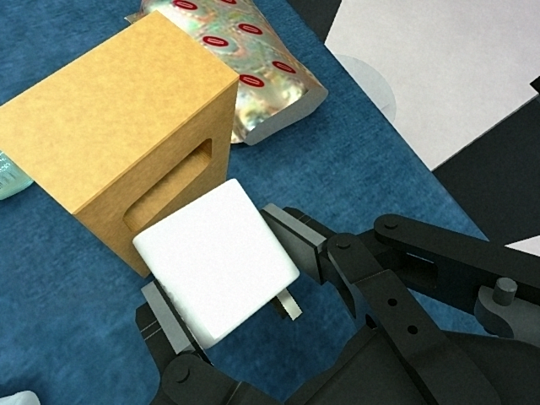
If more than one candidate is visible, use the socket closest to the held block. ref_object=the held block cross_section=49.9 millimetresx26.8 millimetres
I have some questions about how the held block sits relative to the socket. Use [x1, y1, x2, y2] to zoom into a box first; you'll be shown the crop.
[90, 50, 410, 370]
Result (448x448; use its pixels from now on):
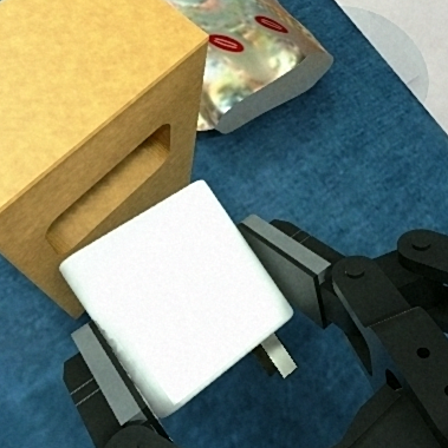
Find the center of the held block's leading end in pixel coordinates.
[133, 225]
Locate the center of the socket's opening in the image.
[114, 189]
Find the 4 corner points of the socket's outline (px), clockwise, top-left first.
[40, 231], [171, 116], [169, 158], [60, 259]
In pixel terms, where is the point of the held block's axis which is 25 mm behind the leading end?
[178, 292]
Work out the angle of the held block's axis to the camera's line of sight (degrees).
81.2
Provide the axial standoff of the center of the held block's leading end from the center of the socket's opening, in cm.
1.2
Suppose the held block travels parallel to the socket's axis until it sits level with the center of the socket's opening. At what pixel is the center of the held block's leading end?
[105, 201]
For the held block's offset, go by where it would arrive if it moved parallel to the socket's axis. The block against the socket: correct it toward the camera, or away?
toward the camera
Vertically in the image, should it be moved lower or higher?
Higher
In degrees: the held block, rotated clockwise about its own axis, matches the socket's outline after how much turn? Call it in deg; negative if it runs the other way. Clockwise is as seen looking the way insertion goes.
-1.0
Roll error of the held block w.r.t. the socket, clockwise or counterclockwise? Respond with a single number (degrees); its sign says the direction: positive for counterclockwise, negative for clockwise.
-1.0
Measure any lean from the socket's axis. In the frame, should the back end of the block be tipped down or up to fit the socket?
up
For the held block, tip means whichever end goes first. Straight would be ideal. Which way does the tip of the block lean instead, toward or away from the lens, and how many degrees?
Toward the lens, 6.1°
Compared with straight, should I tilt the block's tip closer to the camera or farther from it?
Farther from the camera.
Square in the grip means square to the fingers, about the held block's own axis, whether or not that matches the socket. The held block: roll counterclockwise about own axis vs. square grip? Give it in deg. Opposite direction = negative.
-1.1
